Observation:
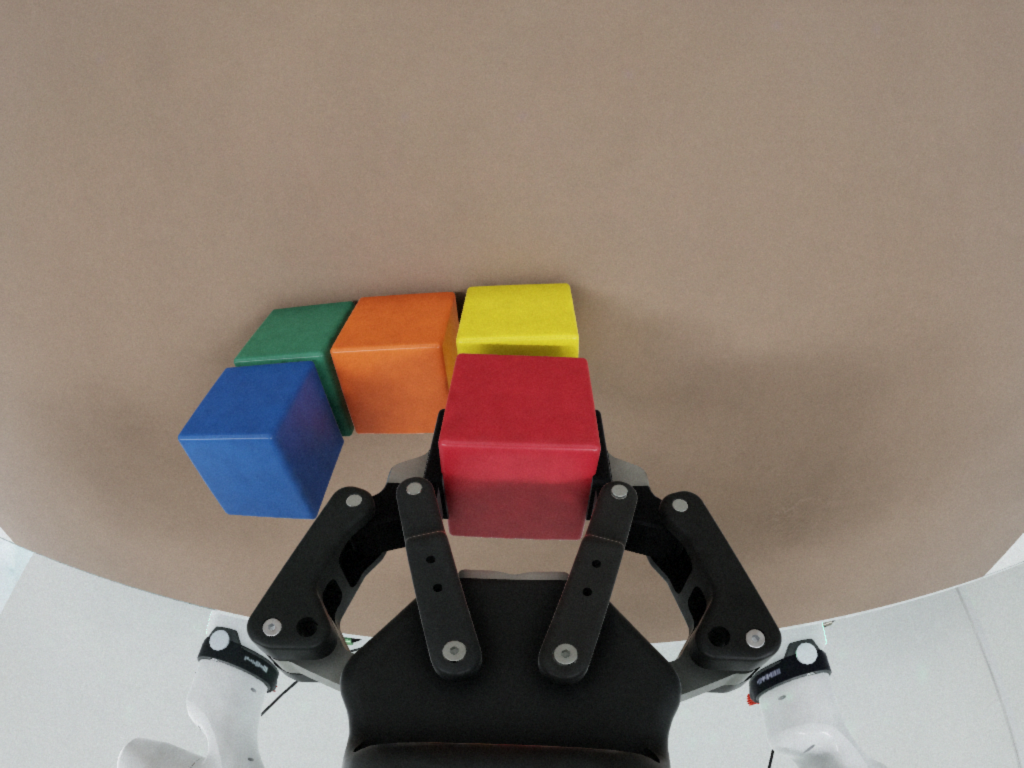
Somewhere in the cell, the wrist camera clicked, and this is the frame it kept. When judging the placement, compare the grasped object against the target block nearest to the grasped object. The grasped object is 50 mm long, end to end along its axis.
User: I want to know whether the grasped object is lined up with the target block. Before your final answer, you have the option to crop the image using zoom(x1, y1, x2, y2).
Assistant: zoom(390, 300, 670, 580)
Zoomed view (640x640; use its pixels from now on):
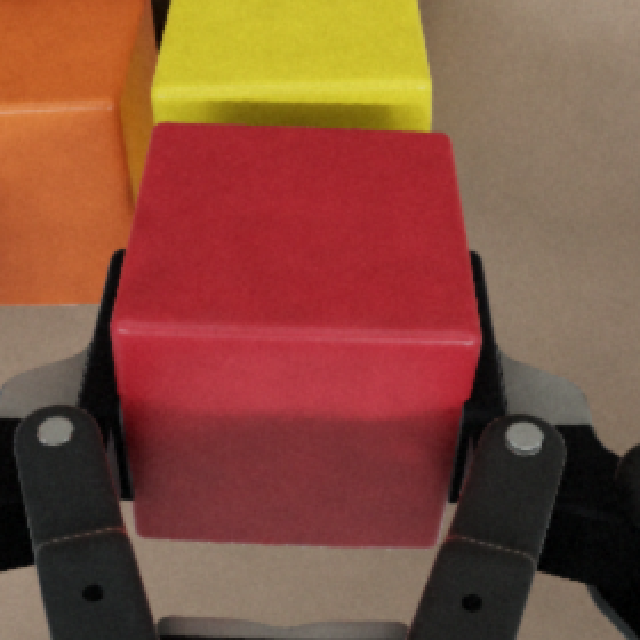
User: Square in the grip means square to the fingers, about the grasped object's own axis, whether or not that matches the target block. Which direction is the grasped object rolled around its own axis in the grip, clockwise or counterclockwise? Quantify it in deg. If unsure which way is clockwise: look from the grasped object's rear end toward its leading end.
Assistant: Clockwise, 2°
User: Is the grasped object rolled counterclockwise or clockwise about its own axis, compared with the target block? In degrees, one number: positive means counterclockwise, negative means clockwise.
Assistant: -4
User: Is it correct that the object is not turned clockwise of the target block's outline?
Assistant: No
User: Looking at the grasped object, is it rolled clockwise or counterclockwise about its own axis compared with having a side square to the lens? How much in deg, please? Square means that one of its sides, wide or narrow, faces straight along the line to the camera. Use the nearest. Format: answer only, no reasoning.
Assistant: Clockwise, 1°
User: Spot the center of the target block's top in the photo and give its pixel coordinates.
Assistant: [296, 199]
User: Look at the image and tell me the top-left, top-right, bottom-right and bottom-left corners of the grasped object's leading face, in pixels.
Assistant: [152, 116], [451, 127], [421, 341], [164, 331]
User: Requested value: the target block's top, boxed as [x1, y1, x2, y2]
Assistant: [148, 82, 432, 299]
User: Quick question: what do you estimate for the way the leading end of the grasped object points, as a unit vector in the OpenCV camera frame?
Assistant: [0.03, -0.60, 0.80]
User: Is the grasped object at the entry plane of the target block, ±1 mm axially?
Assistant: No
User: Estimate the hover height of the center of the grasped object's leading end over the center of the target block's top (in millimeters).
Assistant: 11.6 mm
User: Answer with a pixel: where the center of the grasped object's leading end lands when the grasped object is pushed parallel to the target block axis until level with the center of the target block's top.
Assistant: [298, 198]
